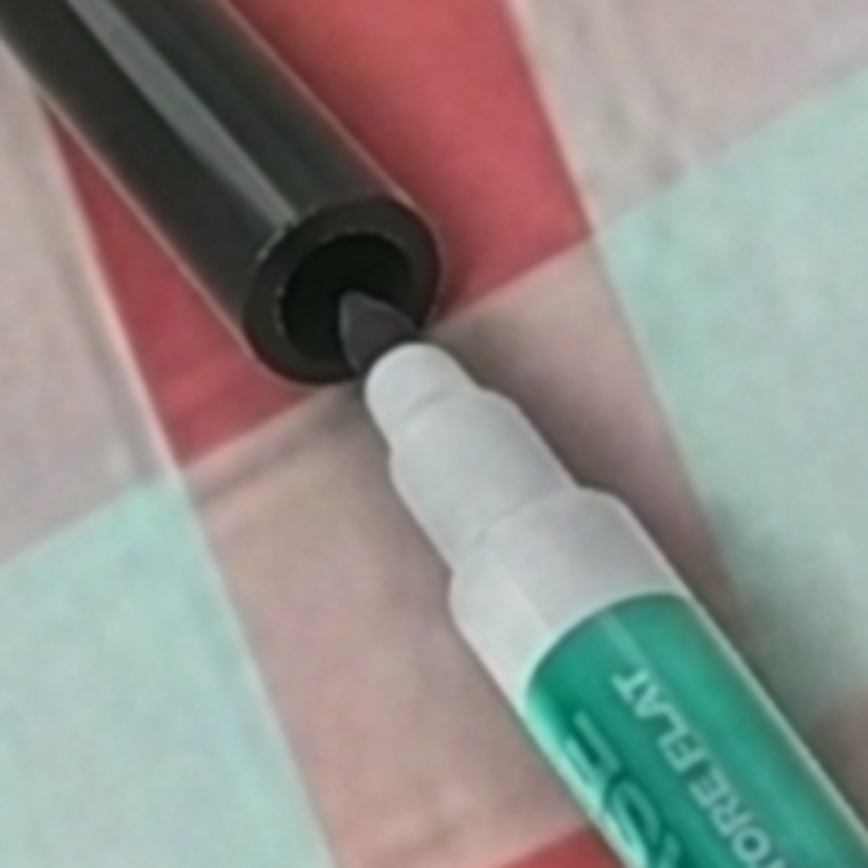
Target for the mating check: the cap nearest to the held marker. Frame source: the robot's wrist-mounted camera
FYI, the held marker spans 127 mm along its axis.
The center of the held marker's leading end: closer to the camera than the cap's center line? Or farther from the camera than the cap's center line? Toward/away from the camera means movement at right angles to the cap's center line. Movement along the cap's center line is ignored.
closer
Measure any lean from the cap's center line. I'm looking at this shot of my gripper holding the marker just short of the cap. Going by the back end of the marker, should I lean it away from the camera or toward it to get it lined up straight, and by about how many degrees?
Away from the camera, 4°
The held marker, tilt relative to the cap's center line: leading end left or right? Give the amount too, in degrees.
right, 4 deg
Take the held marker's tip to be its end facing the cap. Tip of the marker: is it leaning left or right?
Right.
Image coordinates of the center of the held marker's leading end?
(350, 300)
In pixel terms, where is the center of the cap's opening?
(348, 298)
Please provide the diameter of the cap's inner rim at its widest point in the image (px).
146 px
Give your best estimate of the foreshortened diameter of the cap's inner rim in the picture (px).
112 px
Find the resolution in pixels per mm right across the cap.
13.4
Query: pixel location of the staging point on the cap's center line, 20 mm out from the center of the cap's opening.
(515, 493)
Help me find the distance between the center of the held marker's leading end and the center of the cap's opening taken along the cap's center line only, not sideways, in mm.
1.7 mm
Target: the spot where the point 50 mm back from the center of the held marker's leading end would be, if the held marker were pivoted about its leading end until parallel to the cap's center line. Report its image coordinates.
(781, 803)
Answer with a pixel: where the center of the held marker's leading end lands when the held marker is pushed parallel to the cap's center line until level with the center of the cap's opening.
(336, 283)
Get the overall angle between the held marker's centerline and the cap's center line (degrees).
6 deg
